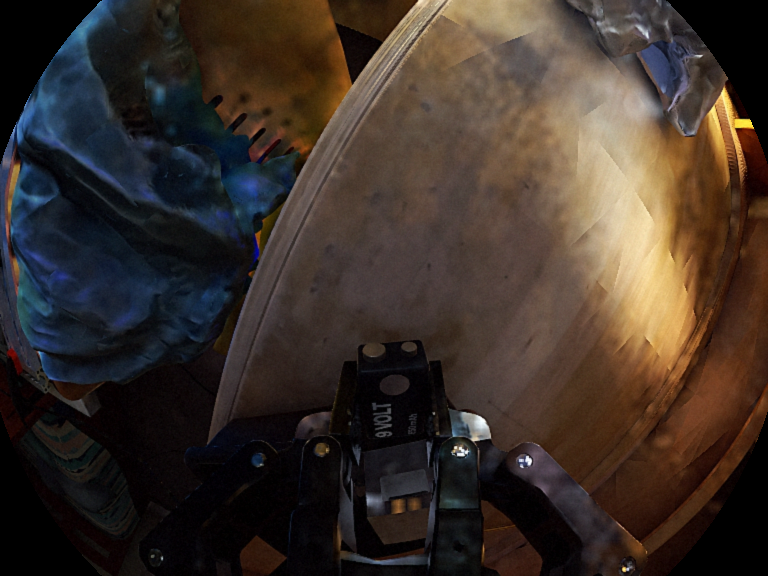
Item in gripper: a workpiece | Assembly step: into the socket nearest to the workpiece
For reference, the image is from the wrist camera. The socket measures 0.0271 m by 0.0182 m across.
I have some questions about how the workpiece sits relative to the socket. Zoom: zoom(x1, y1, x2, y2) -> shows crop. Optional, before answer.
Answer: zoom(290, 290, 520, 520)
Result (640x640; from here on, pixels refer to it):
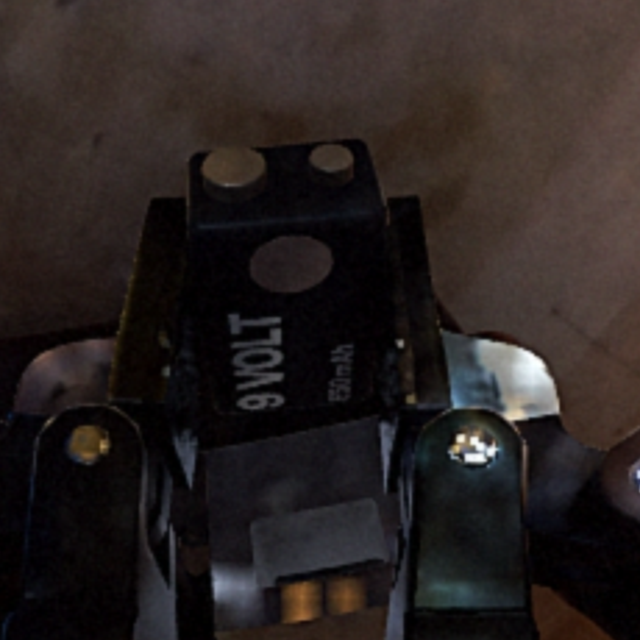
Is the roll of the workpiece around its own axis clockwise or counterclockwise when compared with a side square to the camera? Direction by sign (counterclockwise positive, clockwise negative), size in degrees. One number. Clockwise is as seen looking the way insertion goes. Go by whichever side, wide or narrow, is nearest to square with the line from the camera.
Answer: 4.7
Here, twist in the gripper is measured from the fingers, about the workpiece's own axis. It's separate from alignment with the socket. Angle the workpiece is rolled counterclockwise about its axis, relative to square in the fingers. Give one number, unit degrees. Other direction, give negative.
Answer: 7.0
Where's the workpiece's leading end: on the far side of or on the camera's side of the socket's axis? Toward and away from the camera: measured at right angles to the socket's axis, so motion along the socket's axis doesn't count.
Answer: far side
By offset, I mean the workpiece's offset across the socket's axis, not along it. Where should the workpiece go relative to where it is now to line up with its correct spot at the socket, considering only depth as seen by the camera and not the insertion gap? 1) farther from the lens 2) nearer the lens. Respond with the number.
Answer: 2
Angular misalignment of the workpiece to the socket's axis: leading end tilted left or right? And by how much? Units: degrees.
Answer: left, 6.5 degrees
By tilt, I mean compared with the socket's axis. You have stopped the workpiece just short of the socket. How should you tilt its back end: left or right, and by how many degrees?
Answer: Left, 6.5°
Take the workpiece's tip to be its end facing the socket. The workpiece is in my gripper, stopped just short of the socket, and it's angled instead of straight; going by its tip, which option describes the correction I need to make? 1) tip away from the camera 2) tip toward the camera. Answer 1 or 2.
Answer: 2
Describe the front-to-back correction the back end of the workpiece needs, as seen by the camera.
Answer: Leaning away from the camera
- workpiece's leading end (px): (289, 372)
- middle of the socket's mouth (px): (317, 542)
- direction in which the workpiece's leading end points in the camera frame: [0.04, 0.89, 0.45]
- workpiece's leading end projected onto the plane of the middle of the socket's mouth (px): (325, 517)
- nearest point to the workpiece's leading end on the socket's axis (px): (278, 401)
